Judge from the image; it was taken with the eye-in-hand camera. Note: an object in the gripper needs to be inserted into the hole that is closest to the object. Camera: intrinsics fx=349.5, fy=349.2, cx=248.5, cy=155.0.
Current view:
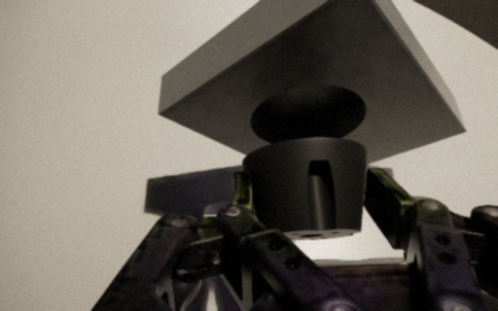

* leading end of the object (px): (303, 160)
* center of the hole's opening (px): (307, 120)
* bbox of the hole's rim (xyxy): [250, 84, 366, 147]
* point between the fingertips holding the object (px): (305, 183)
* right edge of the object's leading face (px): (366, 154)
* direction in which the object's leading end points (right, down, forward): [-0.05, -0.94, 0.33]
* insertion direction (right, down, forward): [-0.03, -0.89, 0.45]
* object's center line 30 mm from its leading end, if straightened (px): (309, 217)
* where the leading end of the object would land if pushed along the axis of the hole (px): (298, 113)

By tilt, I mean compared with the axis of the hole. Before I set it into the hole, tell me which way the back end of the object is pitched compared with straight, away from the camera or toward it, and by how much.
Away from the camera by 7.5°

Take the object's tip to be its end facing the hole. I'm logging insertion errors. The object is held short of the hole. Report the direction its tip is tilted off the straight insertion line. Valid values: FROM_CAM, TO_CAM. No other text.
TO_CAM

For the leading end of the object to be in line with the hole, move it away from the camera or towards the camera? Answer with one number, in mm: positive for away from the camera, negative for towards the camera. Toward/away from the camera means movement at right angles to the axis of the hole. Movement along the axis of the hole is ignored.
+8

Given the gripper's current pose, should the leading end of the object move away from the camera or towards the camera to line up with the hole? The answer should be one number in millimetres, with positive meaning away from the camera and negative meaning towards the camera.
+8

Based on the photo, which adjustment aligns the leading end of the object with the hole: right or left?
right
